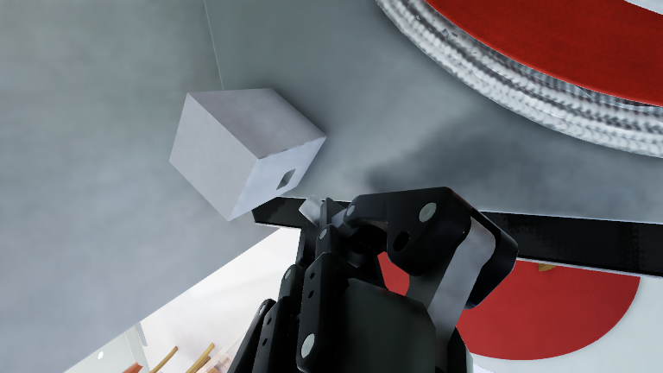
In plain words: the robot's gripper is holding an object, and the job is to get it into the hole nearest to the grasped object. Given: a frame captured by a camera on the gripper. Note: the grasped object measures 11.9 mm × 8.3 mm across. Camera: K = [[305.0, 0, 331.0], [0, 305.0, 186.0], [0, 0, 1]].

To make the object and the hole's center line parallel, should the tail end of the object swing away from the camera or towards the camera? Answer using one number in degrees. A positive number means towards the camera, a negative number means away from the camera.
1
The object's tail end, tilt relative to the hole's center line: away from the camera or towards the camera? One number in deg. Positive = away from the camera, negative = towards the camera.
1
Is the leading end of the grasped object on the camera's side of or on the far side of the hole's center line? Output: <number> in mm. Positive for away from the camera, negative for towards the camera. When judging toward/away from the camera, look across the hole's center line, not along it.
-2.2
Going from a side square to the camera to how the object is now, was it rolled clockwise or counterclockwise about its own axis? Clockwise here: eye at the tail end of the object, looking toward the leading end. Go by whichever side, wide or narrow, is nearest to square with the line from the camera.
Counterclockwise
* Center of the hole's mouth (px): x=286, y=179
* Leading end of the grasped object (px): x=306, y=201
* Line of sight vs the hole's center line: 72°
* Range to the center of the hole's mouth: 19.0 cm
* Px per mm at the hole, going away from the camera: 0.5
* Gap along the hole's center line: 19.2 mm
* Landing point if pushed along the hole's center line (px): x=283, y=180
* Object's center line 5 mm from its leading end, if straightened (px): x=312, y=207
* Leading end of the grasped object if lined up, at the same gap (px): x=308, y=199
